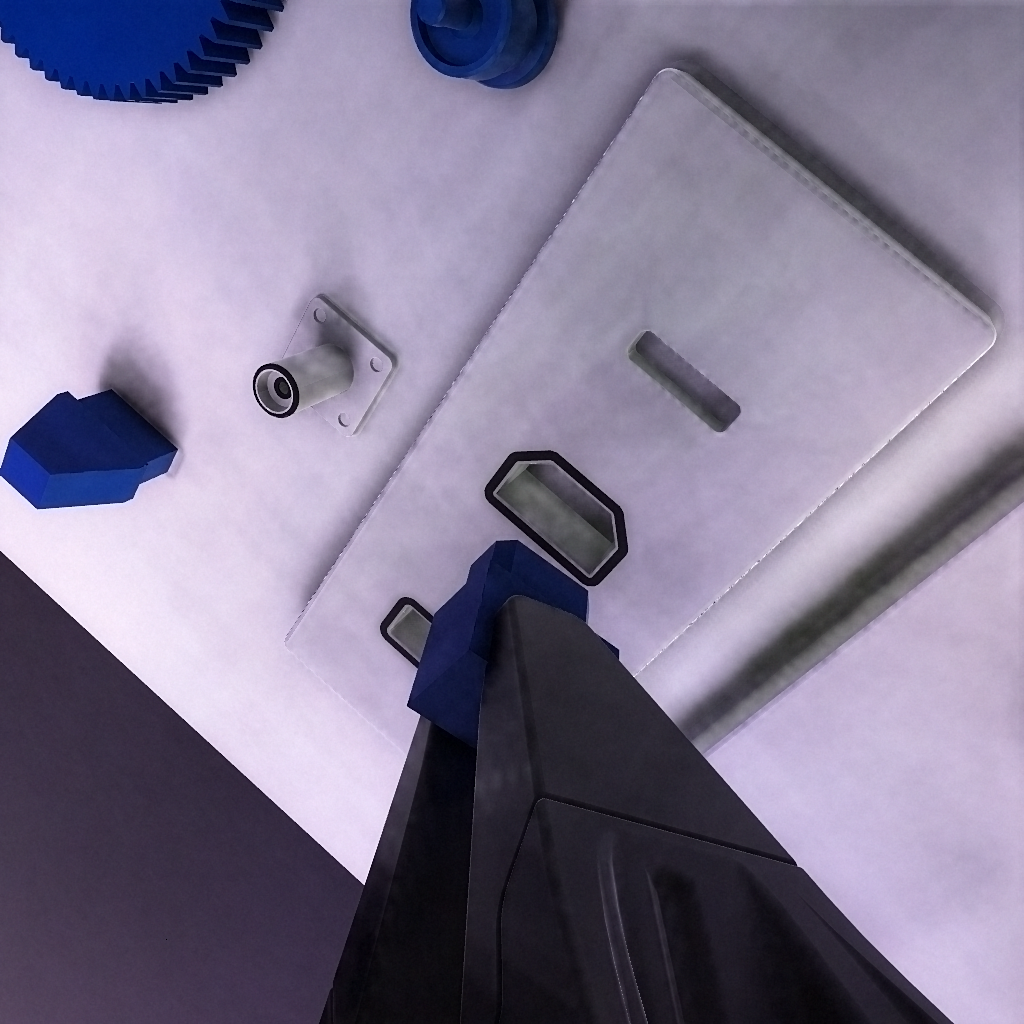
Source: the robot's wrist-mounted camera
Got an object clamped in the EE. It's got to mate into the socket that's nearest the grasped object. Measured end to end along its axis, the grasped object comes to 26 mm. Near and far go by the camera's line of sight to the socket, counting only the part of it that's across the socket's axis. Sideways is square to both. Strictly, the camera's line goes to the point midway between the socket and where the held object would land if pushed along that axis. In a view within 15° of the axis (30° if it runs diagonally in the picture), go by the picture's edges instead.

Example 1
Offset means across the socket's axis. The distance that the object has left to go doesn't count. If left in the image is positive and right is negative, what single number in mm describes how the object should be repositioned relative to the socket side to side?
+4 mm

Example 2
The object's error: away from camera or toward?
Away from the camera.

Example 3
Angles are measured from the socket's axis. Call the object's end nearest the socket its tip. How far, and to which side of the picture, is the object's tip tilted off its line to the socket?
19° to the left

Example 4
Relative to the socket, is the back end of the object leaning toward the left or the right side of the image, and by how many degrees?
Toward the right side, 19 degrees
